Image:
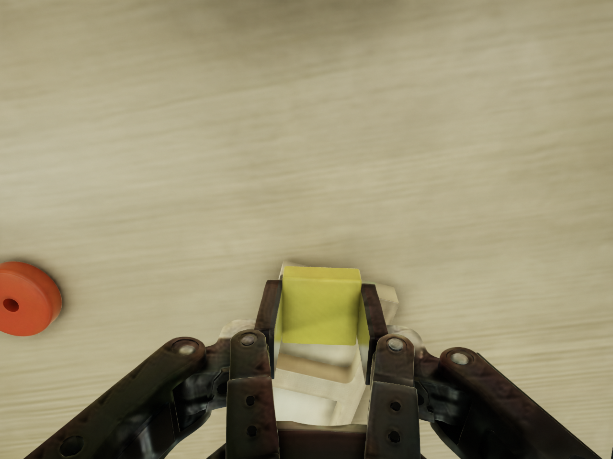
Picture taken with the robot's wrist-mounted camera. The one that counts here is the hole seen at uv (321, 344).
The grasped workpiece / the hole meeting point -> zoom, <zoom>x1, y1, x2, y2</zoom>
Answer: <zoom>120, 79, 500, 459</zoom>
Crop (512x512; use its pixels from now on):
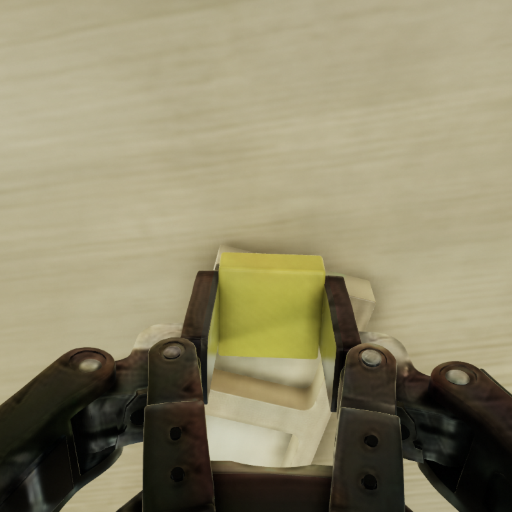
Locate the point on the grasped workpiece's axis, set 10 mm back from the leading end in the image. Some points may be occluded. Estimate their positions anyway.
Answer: (269, 314)
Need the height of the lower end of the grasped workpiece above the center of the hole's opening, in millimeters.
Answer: 3.2 mm
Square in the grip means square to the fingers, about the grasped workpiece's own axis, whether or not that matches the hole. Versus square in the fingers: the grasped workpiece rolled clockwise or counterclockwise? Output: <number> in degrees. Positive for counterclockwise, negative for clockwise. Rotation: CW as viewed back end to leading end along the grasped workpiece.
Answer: -1
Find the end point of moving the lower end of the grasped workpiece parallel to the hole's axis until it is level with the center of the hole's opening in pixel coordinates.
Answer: (269, 291)
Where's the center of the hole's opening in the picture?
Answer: (271, 358)
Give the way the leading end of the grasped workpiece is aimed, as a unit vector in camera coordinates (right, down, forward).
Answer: [0.02, -0.38, 0.92]
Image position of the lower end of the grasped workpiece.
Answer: (269, 296)
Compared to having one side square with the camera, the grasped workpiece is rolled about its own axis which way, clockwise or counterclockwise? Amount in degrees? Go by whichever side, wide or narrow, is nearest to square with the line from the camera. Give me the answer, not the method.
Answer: Clockwise, 3 degrees
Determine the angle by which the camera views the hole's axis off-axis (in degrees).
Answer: 38 degrees
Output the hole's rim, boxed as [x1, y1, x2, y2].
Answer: [203, 297, 345, 413]
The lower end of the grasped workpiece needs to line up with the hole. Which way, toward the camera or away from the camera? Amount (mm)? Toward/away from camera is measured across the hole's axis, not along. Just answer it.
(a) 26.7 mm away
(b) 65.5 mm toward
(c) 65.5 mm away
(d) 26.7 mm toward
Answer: a
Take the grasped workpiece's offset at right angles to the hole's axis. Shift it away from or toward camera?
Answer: Away
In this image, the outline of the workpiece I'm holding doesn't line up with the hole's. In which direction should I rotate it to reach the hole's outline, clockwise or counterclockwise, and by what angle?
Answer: Clockwise, 13°.
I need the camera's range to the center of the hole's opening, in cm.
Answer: 19.9 cm
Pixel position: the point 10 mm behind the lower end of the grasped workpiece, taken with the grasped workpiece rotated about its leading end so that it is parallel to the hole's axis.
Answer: (269, 314)
